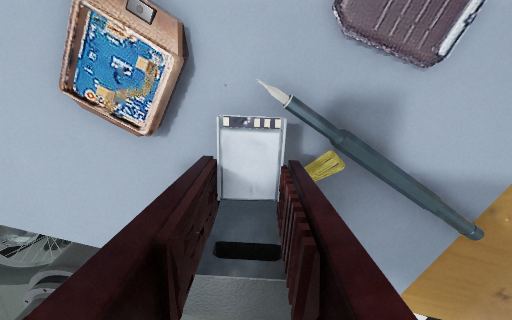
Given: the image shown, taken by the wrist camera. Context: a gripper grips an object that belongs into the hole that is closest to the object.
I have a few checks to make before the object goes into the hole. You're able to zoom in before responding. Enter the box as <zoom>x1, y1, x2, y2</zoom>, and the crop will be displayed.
<zoom>90, 30, 350, 290</zoom>
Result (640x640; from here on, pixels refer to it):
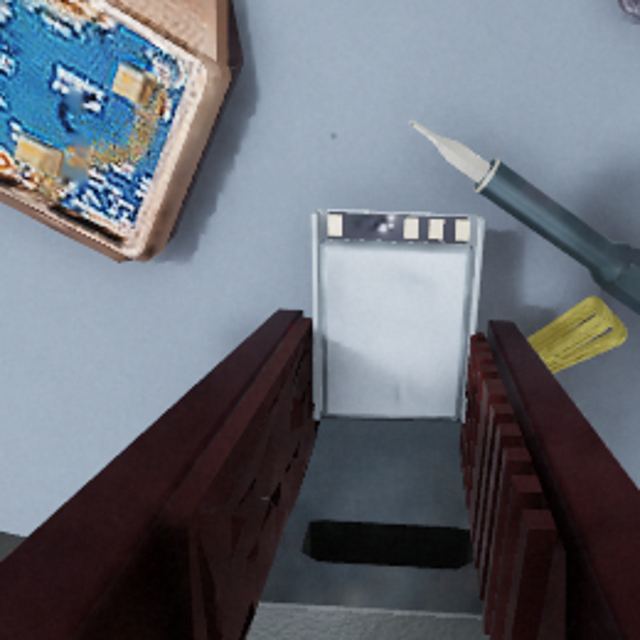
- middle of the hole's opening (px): (388, 543)
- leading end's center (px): (391, 419)
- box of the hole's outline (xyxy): [298, 519, 475, 570]
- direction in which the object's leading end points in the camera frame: [-0.04, 0.96, 0.28]
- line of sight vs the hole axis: 41°
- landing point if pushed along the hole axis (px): (388, 520)
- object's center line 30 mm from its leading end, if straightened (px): (397, 226)
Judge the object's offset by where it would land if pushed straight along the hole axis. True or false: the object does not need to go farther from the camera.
True
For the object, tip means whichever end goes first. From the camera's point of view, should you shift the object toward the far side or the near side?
The near side
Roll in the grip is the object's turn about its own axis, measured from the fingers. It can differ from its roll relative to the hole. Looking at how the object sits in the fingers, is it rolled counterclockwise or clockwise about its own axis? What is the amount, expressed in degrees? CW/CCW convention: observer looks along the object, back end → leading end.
counterclockwise, 2°
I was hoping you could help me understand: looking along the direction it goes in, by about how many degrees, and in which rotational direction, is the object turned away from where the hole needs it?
3° counterclockwise
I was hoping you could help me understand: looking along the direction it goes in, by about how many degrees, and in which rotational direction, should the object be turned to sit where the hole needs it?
3° clockwise
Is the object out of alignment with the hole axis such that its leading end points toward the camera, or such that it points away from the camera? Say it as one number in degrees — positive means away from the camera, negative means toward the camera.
-9
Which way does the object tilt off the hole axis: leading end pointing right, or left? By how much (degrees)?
0°
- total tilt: 9°
